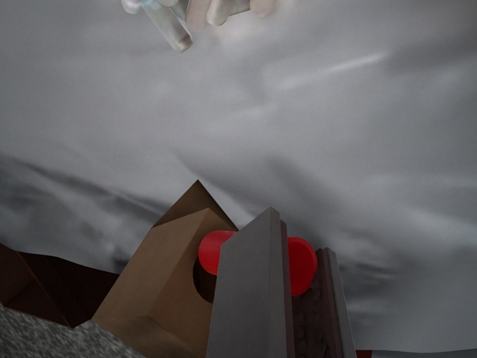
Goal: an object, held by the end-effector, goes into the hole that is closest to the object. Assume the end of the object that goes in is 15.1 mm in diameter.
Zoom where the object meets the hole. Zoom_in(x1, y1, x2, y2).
zoom_in(130, 108, 380, 358)
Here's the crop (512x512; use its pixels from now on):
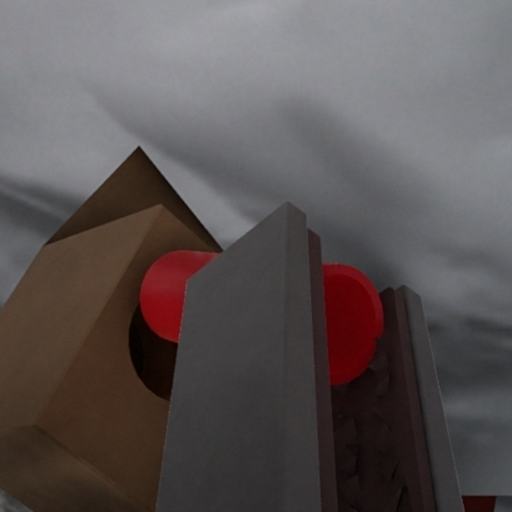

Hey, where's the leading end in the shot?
[178, 295]

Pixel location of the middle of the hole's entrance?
[178, 341]

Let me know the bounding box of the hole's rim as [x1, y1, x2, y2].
[128, 282, 224, 402]

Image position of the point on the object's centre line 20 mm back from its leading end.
[239, 306]

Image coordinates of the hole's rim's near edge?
[129, 352]

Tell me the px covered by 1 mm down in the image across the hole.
6.0

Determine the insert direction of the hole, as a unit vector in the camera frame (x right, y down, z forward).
[-0.60, 0.24, 0.76]

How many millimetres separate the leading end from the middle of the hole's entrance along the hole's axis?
5 mm

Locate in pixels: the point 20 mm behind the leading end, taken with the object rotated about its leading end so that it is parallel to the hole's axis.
[253, 278]

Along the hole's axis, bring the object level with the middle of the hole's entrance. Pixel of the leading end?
[162, 298]

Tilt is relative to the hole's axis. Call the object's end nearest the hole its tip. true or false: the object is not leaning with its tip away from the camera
false

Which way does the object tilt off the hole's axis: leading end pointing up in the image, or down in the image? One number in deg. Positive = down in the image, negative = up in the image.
-11

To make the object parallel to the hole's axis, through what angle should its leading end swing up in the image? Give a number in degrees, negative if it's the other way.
-11

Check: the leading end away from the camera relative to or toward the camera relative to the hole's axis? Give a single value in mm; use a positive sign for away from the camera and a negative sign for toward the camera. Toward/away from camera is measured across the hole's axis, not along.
-2
